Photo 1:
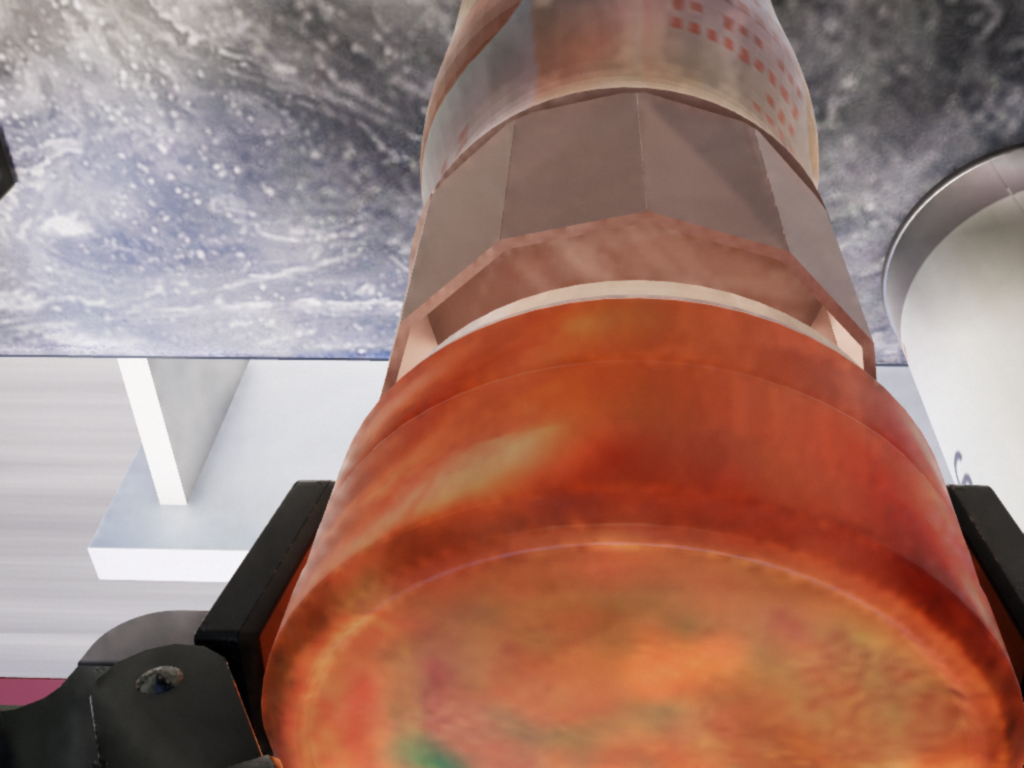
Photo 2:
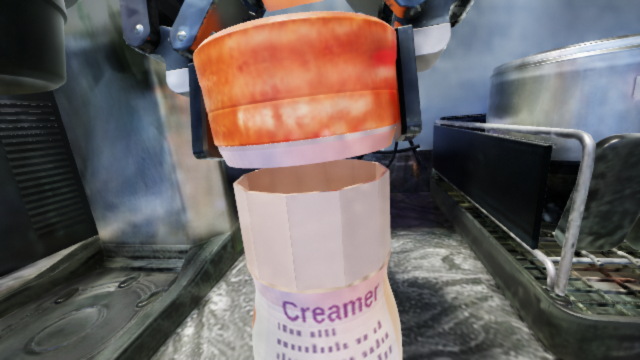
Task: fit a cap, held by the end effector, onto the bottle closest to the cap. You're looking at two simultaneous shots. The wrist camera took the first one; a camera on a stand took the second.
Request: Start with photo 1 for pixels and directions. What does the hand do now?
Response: Tilt the cap's rear end 2 degrees right, pivoting on its leading end. Move the cap 0.6 mm left and 3.0 mm toward the camera. Then guide it straight on.
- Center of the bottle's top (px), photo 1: (625, 439)
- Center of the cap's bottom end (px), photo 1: (633, 509)
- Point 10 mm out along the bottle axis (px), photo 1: (627, 491)
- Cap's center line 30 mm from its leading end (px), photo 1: (631, 713)
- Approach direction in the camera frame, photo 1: [0.06, -0.60, 0.80]
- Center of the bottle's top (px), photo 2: (311, 172)
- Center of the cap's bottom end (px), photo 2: (309, 150)
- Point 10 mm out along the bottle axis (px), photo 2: (309, 149)
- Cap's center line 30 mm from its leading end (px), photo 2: (299, 72)
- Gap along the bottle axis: 10.0 mm
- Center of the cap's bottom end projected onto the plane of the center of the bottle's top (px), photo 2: (312, 173)
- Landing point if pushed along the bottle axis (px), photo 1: (631, 456)
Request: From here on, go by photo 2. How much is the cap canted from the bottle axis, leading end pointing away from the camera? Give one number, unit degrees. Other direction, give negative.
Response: 0
